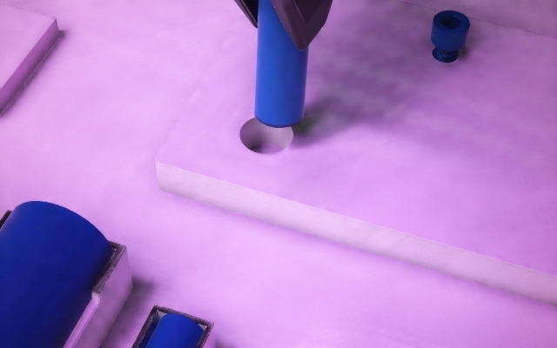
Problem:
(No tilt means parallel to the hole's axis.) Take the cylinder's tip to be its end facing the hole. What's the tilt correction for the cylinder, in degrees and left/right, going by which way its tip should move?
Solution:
2° right
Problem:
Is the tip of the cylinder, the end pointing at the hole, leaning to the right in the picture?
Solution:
No
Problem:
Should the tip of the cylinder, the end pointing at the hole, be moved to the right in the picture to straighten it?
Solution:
Yes
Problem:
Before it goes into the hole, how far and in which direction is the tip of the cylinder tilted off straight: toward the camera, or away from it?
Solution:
11° toward the camera
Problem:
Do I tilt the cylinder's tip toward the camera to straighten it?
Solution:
No.
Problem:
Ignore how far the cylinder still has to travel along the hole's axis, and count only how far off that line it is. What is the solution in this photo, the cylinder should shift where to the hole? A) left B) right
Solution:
A
